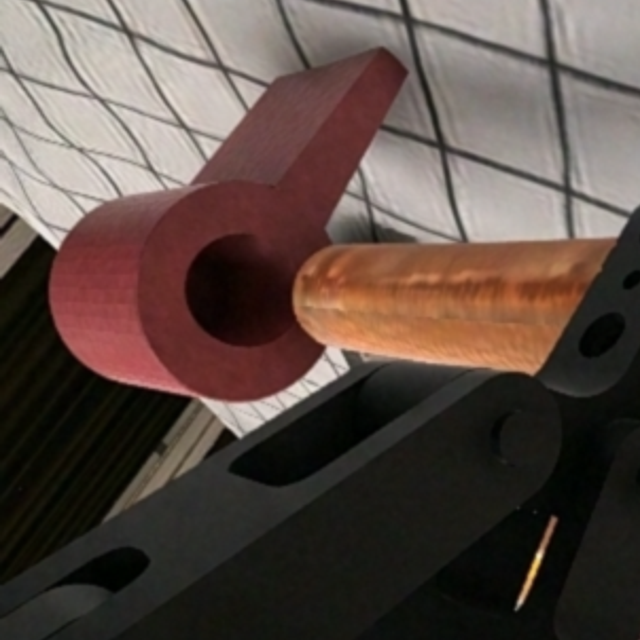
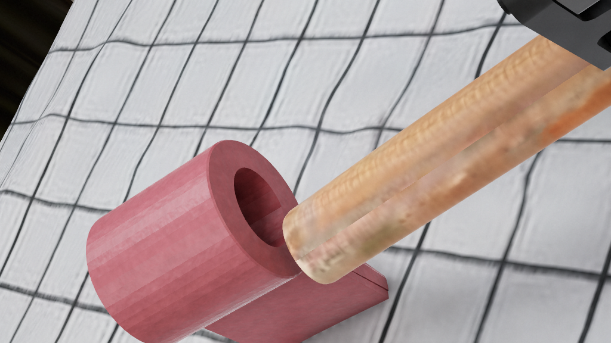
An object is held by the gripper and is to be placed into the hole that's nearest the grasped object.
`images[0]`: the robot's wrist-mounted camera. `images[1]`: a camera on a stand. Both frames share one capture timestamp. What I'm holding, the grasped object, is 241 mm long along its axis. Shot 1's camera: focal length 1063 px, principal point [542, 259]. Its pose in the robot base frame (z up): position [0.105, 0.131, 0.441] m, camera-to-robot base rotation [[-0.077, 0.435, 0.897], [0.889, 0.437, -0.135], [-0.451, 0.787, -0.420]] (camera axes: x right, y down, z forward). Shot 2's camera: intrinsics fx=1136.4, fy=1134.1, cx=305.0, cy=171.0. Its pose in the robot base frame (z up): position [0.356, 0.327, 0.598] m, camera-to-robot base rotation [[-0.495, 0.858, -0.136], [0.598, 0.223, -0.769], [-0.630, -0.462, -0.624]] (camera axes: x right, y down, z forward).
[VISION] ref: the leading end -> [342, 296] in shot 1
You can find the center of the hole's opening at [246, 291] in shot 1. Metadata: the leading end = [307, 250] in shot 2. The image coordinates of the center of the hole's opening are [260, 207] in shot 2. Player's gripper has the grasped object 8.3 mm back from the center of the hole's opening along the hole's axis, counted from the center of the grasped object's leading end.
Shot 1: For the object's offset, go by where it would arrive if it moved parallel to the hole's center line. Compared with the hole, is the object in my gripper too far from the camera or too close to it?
It's too far from the camera.
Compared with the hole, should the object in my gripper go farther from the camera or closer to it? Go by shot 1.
It should go closer to the camera.
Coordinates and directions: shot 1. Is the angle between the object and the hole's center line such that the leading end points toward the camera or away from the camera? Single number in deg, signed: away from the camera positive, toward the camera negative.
4
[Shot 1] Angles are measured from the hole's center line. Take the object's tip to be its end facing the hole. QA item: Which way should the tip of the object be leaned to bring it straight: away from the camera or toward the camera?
The tip should be leaned 4° toward the camera.
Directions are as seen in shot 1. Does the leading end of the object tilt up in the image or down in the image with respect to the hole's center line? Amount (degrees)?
up, 1°
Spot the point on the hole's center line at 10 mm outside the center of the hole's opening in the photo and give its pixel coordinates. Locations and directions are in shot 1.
[268, 291]
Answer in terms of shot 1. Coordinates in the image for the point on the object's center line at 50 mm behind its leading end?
[465, 302]
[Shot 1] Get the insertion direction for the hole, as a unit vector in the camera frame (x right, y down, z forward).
[-0.67, 0.01, 0.74]
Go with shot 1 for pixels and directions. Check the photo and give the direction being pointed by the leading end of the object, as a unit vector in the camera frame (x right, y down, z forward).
[-0.62, 0.00, 0.79]
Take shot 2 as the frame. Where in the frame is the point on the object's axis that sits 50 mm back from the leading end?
[432, 164]
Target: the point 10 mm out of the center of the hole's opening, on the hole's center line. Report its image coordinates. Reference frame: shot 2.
[285, 192]
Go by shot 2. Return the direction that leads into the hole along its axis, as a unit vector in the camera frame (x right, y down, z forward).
[-0.77, 0.47, 0.43]
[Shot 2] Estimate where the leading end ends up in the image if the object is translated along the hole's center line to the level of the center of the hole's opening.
[286, 261]
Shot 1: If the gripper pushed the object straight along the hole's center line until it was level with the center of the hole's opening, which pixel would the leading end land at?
[323, 295]
